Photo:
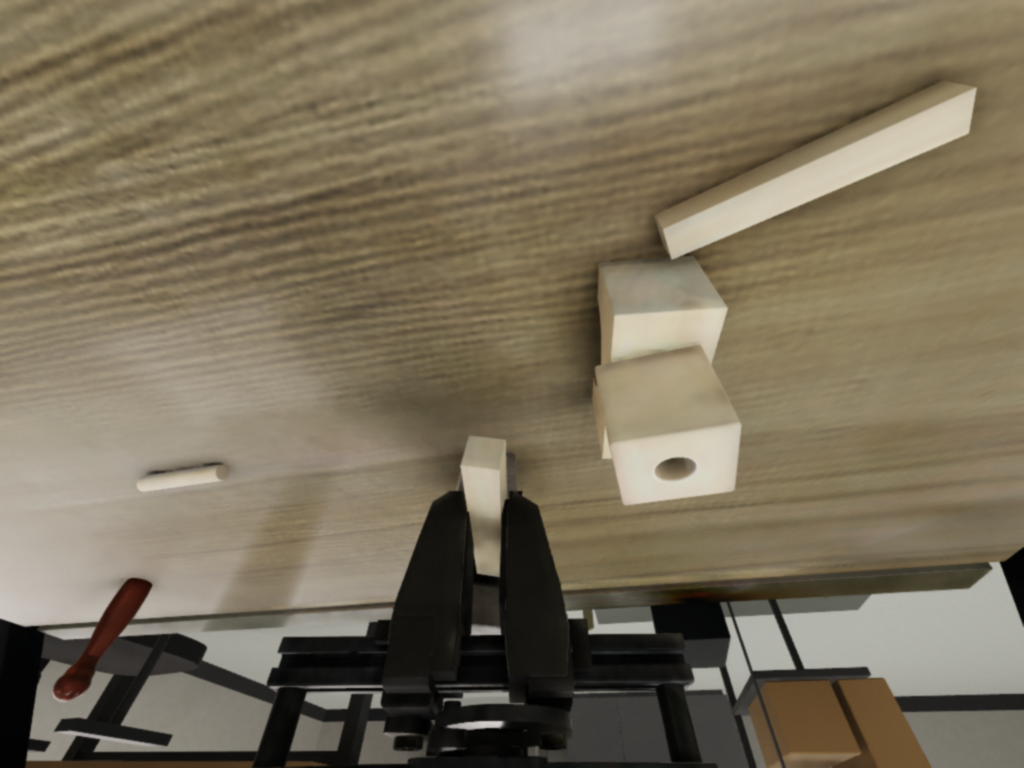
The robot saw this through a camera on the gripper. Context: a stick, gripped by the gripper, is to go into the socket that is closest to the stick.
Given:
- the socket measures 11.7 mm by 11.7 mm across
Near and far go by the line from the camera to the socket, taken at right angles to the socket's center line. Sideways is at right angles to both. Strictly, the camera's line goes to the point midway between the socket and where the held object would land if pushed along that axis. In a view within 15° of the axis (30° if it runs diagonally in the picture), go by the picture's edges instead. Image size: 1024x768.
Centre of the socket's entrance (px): (483, 567)
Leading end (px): (492, 562)
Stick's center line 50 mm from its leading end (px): (486, 491)
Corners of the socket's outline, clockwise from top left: (469, 550), (499, 553), (497, 584), (466, 581)
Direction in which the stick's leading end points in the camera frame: [0.00, 0.71, 0.70]
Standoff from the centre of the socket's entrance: 3.8 mm
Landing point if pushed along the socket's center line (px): (490, 566)
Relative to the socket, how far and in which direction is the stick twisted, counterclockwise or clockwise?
It's twisted 7° clockwise.
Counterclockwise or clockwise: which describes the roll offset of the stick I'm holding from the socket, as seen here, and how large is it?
Clockwise, 7°.
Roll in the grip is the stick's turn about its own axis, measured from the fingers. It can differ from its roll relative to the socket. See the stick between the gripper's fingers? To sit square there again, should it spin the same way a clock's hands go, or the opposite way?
It should spin the opposite way to a clock's hands, by 9°.
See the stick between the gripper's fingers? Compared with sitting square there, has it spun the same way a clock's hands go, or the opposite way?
It has spun the same way as a clock's hands, by 9°.
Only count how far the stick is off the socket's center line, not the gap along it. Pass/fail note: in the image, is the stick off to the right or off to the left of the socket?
Off to the right
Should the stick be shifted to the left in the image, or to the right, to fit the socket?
It should be shifted to the left.
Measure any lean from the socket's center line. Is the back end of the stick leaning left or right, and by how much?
Left, 12°
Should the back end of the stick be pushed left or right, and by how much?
Right, 12°
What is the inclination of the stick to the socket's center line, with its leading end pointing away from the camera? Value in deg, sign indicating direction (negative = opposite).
7
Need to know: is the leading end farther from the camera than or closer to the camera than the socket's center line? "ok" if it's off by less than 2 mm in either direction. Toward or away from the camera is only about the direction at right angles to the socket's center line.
ok
